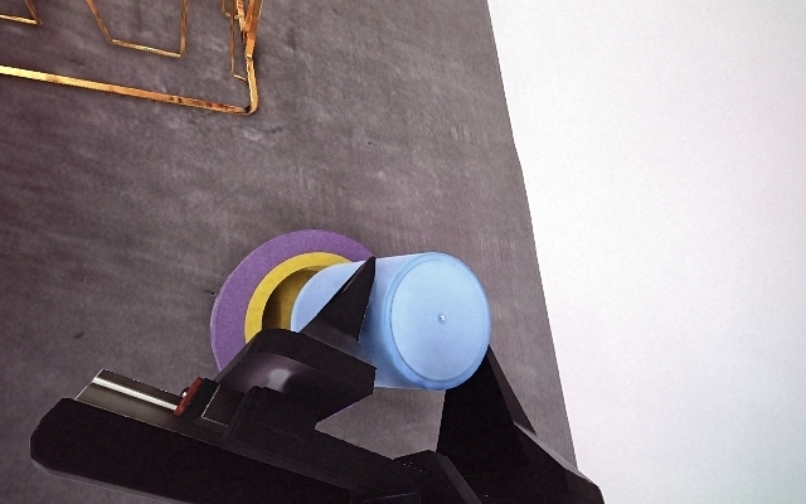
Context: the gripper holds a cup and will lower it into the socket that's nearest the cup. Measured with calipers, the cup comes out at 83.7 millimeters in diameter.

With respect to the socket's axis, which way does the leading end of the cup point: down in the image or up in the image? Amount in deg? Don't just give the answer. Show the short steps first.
Leading end at (351, 320)
50 mm back along its center line: (382, 319)
If it were straight, that would be at (386, 323)
The difference has a component of 3.4 px up in the image
At about 1.78 px/mm, that's 3.4 / 1.78 = 1.9 mm
Its rear end leans asin(1.9 / 50) = 2° that way, so its leading end points down in the image
Answer: 2° down
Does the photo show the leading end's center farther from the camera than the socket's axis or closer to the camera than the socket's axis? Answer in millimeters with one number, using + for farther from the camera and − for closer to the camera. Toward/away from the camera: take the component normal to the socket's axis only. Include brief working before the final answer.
Leading end at (351, 320), socket at (322, 320)
Gap along the axis ≈ 24.5 mm
Pushed straight in, it lands at (338, 319)
Its miss has a component of 16.5 px farther from the camera
Scale that way ≈ 1.24 px/mm
Offset = 16.5 / 1.24 = 13.3 mm
Answer: 13.3
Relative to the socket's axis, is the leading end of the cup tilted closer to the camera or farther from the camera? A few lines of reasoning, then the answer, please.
If it were straight, the cup would be seen about 24° from end-on
It's seen about 21° from end-on
Its rear end leans 24 - 21 = 3° closer to the camera, so its leading end points farther from the camera
Answer: Farther
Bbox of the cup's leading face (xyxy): [290, 263, 401, 383]
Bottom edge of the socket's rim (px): (313, 379)
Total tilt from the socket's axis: 4°
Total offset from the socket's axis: 13.3 mm
